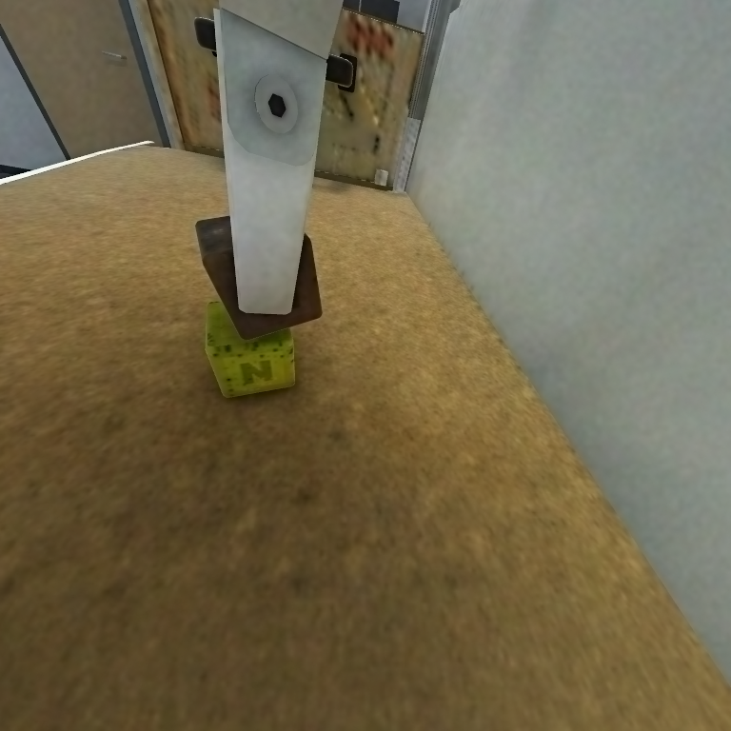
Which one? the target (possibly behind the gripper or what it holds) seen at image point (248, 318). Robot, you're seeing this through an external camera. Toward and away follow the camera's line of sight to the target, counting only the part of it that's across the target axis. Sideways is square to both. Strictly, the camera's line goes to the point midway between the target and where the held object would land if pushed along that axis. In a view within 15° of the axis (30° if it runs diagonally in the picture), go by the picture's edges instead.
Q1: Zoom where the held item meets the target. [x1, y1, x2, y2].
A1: [140, 210, 360, 430]
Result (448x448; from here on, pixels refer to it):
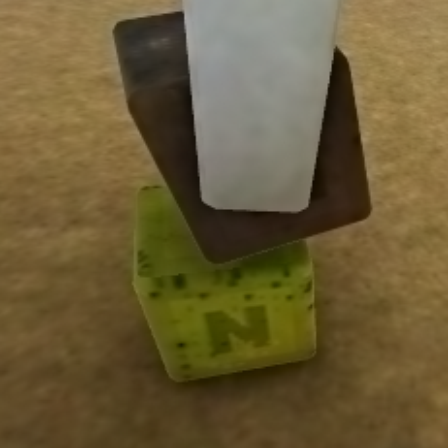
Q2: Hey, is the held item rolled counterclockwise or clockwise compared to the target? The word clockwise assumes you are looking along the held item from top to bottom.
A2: Counterclockwise
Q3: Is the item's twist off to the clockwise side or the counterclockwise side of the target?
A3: counterclockwise
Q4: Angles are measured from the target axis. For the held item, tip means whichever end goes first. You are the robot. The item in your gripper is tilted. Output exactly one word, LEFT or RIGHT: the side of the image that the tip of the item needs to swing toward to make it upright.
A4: LEFT
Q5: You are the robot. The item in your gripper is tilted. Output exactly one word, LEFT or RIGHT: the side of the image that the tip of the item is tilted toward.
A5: RIGHT
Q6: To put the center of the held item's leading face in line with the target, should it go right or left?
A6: Left
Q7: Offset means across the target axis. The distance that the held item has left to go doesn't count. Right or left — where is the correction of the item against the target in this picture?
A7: Left
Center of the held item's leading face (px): (276, 200)
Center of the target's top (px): (220, 220)
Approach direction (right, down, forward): [-0.17, 0.68, 0.71]
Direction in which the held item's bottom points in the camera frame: [0.00, 0.65, 0.76]
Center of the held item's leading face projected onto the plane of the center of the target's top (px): (278, 219)
